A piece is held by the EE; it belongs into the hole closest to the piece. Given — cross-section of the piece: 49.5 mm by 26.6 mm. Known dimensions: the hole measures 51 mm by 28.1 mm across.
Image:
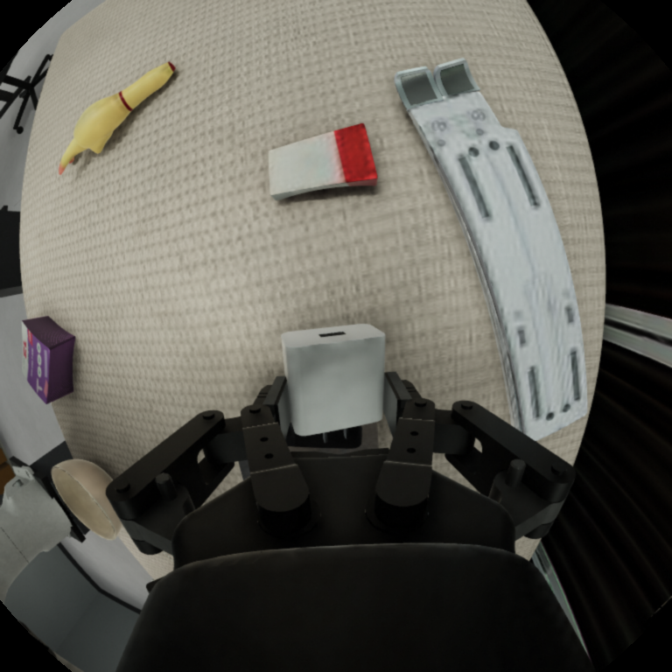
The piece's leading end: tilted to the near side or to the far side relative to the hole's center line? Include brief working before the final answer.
Leading end at (335, 440)
50 mm back along its center line: (332, 361)
If it were straight, that would be at (331, 359)
The difference has a component of 2.0 px to the near side
At about 0.6 px/mm, that's 2.0 / 0.6 = 3.3 mm
Its rear end leans asin(3.3 / 50) = 4° that way, so its leading end points to the far side
Answer: Far side

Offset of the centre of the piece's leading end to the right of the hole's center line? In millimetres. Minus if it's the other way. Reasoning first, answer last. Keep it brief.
Leading end at (335, 440), hole at (320, 434)
Gap along the axis ≈ 0.6 mm
Pushed straight in, it lands at (336, 440)
Its miss has a component of 15.5 px right
Scale that way ≈ 1.67 px/mm
Offset = 15.5 / 1.67 = 9.3 mm
Answer: 9.3

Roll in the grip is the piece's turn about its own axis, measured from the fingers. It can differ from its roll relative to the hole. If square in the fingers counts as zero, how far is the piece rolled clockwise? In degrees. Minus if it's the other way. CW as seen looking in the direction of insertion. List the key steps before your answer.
Across its leading end, its midline runs from (324, 442) to (347, 437)
Square in the fingers, that would run from (323, 440) to (348, 439)
So it's rolled about 15° counterclockwise
Answer: -15

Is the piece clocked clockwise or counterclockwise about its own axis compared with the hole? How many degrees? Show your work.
Across its leading end, its midline runs from (324, 442) to (347, 437)
Matched to the hole, that would run from (324, 439) to (348, 440)
So it's rolled about 22° counterclockwise
Answer: 22 deg counterclockwise

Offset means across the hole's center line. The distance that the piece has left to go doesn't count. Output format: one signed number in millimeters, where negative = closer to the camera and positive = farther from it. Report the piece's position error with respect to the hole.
-7.9

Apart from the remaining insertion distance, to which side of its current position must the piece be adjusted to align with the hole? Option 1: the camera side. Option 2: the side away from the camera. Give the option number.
2
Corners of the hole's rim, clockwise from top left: (285, 422), (362, 423), (361, 448), (273, 445)
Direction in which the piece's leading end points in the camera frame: [0.03, 0.96, 0.29]
